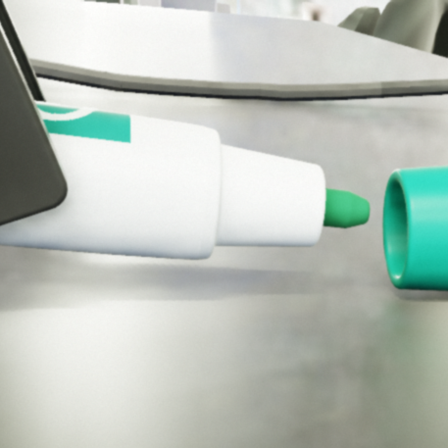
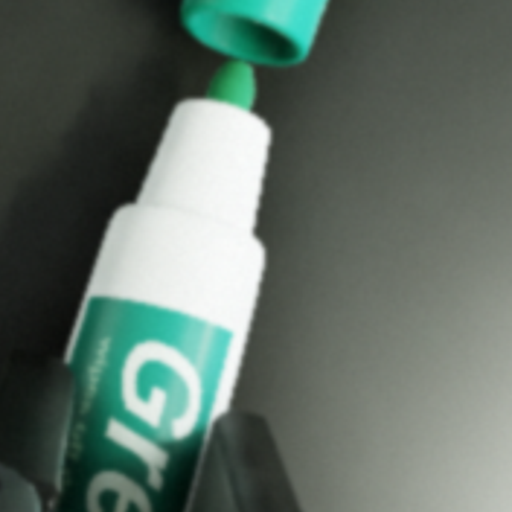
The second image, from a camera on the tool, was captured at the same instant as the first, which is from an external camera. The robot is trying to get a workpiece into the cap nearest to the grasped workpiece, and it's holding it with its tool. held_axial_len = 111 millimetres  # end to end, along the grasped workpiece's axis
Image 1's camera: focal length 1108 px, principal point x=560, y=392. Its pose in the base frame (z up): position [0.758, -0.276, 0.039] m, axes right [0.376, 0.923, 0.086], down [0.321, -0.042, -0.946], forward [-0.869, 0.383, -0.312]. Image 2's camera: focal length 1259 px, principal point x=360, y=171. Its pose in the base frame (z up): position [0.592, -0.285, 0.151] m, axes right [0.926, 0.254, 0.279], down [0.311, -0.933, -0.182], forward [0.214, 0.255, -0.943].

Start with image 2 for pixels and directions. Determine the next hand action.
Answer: Swing the workpiece's back end 4.9° away from the viewer, pivoting on its leading end. Shift the workpiece 2.4 mm away from the viewer. Then push it straight in.
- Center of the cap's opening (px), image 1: x=395, y=229
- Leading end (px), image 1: x=368, y=211
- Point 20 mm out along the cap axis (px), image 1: x=249, y=227
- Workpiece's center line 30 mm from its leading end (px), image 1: x=138, y=186
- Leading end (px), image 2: x=239, y=64
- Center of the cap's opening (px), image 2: x=243, y=38
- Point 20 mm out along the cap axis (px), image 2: x=194, y=196
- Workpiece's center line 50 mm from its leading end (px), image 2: x=114, y=497
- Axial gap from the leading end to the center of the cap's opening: 4.1 mm
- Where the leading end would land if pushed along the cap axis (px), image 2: x=249, y=32
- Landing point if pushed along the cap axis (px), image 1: x=396, y=212
